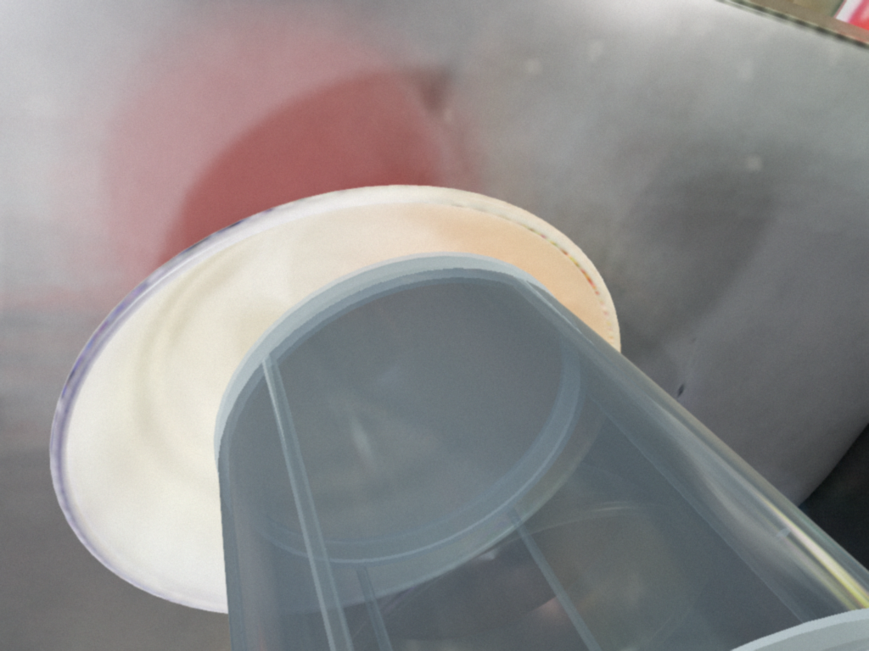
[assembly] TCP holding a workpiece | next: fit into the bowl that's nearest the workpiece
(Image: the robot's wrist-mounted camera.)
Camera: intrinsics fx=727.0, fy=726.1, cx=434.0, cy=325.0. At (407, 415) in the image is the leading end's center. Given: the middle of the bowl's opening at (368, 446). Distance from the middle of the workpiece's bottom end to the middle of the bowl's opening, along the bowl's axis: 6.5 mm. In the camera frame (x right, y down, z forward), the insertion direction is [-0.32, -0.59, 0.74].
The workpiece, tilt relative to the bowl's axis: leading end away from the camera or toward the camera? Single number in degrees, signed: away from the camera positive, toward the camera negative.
2
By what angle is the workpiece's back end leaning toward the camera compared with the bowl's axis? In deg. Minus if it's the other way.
2
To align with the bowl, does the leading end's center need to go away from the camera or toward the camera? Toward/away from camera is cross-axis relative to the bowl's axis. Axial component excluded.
Away
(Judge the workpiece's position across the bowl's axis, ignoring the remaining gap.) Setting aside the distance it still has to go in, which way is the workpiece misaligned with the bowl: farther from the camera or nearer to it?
Nearer
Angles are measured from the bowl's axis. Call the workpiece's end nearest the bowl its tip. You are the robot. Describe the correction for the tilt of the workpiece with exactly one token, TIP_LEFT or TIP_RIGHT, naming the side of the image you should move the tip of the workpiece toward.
TIP_RIGHT
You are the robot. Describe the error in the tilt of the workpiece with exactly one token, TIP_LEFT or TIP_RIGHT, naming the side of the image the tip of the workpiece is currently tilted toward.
TIP_LEFT
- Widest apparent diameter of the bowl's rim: 565 px
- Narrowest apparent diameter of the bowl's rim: 381 px
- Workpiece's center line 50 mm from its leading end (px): (464, 526)
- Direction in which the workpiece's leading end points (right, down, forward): [-0.36, -0.55, 0.75]
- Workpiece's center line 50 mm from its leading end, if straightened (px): (456, 532)
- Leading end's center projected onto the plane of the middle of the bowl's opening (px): (401, 402)
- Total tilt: 4 degrees
